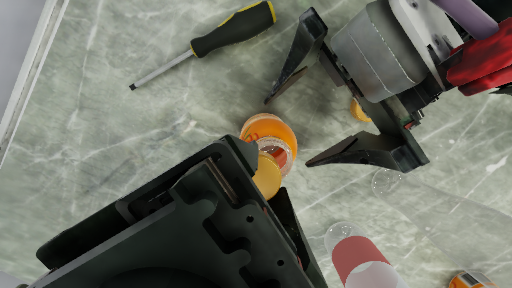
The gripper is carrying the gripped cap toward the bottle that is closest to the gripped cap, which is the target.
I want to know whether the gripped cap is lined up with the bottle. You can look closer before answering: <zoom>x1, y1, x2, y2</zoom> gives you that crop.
<zoom>190, 110, 310, 230</zoom>
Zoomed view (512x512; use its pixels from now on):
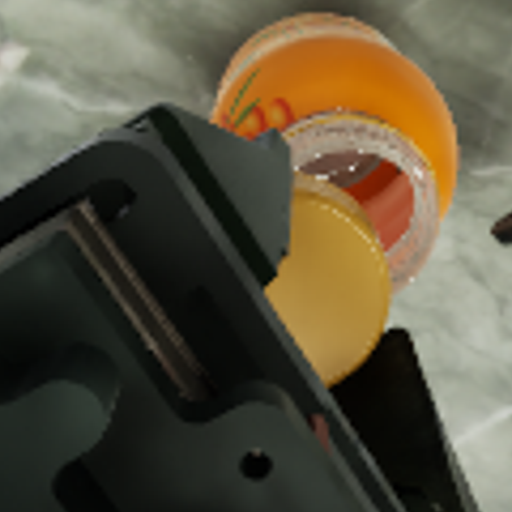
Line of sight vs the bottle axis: 20°
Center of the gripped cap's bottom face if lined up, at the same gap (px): (350,236)
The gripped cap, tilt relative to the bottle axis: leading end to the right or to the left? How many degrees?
Left, 2°
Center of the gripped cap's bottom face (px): (278,272)
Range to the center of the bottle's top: 16.6 cm
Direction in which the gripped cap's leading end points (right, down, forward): [-0.05, -0.20, 0.98]
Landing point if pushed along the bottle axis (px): (278,263)
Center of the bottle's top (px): (348,228)
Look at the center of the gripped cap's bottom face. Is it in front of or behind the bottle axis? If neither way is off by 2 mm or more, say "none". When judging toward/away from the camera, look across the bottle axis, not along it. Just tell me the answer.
Behind
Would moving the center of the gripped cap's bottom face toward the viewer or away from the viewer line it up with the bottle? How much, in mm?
Toward, 5.3 mm
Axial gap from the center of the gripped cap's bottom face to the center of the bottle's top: 4.6 mm
